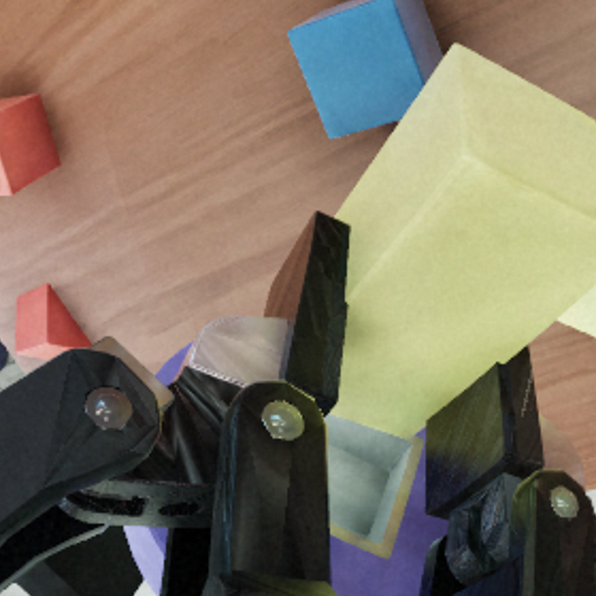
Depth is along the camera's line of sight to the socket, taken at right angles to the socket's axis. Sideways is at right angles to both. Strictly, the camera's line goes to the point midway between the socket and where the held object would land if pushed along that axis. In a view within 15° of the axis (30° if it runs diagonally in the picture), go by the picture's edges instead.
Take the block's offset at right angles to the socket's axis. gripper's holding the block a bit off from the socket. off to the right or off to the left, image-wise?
to the left
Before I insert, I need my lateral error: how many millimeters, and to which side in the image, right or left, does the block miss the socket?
9.4 mm, left
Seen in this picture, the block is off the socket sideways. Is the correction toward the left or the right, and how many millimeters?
Toward the right, 9.4 mm
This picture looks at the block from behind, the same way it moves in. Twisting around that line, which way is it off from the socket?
Counterclockwise.
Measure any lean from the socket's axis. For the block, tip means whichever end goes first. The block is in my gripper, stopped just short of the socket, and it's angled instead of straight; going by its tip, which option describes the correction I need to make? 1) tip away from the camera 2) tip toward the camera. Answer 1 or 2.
2
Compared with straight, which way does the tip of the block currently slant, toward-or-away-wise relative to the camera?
Away from the camera
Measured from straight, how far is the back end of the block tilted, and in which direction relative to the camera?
6°, toward the camera
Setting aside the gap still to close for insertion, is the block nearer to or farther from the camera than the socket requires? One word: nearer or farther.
farther
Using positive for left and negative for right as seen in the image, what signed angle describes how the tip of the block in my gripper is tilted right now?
10°
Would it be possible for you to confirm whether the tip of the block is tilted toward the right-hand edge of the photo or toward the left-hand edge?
It is tilted toward the left-hand edge.
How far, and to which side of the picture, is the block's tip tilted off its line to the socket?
10° to the left
